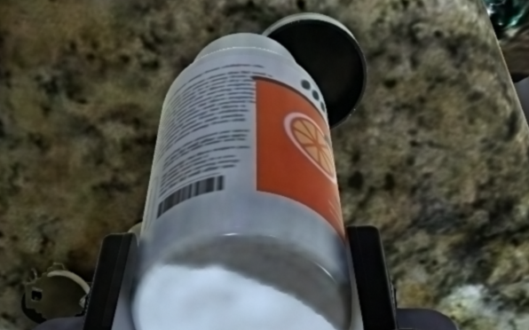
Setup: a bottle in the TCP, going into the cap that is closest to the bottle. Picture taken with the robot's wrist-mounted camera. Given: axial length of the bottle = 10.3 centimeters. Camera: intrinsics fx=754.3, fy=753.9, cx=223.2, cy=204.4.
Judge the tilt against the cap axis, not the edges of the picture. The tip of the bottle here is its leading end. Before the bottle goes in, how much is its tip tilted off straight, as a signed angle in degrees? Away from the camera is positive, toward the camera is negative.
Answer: -14°

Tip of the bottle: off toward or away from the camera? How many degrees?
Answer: Toward, 14°

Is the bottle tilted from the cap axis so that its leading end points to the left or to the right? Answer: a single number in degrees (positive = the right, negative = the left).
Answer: 1

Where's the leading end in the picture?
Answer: (244, 84)

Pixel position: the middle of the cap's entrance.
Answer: (307, 79)

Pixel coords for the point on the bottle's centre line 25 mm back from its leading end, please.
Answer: (243, 126)

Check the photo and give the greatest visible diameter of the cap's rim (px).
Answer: 113

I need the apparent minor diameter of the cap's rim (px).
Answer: 107

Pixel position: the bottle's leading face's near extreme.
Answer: (237, 33)

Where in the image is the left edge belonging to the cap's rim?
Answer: (252, 85)

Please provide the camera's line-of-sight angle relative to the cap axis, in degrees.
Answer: 16

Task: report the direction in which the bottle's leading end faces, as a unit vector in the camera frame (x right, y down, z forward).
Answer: [0.03, -0.63, 0.78]

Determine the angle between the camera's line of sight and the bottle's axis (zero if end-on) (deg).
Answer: 30

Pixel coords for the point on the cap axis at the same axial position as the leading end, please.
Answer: (308, 84)

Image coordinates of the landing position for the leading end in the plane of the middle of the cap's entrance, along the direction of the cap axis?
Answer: (244, 79)
